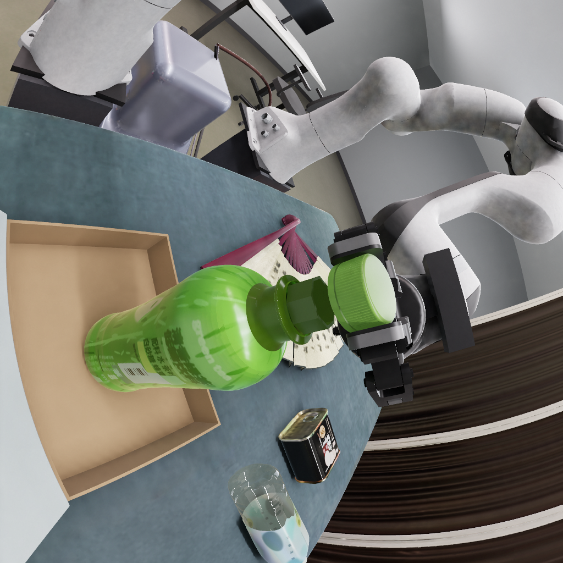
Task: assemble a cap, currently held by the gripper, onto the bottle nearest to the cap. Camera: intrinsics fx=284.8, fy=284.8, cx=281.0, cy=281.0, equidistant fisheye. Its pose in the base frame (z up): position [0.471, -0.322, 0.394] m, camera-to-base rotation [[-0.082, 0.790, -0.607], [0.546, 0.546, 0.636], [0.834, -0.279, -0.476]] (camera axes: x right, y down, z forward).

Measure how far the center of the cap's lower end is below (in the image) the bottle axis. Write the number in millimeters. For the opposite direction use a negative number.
1.7
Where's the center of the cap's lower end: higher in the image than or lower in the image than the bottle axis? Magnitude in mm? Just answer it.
Lower, 1.7 mm
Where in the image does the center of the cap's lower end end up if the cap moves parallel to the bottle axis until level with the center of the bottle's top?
(322, 305)
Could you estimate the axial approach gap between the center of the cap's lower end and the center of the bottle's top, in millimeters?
12.2 mm
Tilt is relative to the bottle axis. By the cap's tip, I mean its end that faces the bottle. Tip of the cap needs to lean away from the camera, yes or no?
No
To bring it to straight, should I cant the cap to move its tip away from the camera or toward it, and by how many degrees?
Tip toward the camera, 12.1°
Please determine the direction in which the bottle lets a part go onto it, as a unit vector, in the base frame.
[0.00, 0.00, -1.00]
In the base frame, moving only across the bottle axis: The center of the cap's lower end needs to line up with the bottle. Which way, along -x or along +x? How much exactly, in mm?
-x, 2.9 mm
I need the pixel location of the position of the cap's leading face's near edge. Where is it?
(330, 304)
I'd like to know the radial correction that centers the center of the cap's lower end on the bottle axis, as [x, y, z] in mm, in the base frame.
[-2.9, 1.2, 0.0]
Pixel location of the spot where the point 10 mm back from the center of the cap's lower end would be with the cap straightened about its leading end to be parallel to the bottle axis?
(370, 292)
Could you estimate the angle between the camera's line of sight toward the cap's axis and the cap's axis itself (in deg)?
61.4°
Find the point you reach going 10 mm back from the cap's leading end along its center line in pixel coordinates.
(369, 291)
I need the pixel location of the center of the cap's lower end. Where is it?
(348, 298)
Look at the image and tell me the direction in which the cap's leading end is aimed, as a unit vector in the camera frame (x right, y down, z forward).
[-0.70, 0.30, 0.64]
